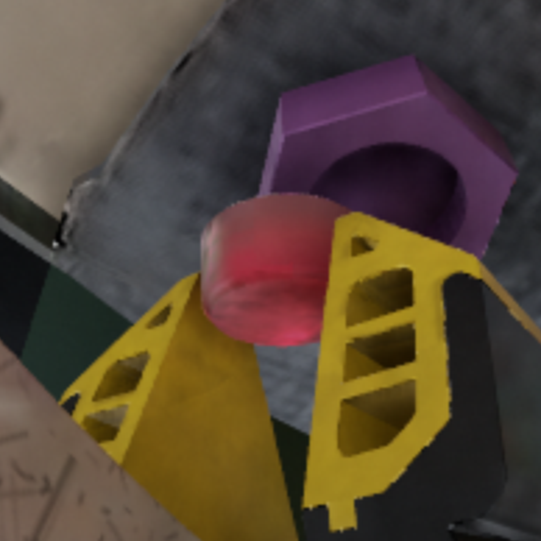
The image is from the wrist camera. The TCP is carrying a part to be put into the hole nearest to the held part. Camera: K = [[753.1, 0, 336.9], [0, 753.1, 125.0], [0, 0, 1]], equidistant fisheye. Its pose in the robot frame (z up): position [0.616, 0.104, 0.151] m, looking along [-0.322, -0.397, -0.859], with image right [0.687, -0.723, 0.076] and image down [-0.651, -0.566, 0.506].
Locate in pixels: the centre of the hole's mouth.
x=387, y=212

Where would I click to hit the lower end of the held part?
x=284, y=237

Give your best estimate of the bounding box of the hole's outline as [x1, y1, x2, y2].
[305, 143, 467, 273]

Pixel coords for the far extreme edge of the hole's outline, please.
x=391, y=273

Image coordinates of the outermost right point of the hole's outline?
x=467, y=201

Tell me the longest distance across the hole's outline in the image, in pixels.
164

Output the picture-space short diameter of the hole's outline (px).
129

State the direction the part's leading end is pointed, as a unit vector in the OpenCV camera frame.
[-0.08, -0.76, 0.64]

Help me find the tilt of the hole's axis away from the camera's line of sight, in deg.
38

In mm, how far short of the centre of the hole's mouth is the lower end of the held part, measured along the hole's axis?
7.8 mm

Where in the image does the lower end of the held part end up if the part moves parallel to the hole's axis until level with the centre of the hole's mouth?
x=283, y=213

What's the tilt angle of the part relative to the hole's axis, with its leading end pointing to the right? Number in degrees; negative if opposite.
1

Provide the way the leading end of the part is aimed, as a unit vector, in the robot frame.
[0.24, 0.24, -0.94]

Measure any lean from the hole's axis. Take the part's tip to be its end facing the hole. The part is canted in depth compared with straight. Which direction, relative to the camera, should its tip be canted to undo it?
Away from the camera

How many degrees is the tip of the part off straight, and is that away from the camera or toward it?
20°, toward the camera

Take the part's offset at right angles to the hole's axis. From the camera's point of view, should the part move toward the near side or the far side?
Toward the far side.

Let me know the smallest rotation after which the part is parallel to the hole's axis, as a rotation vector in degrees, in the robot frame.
[-14, 14, 0]
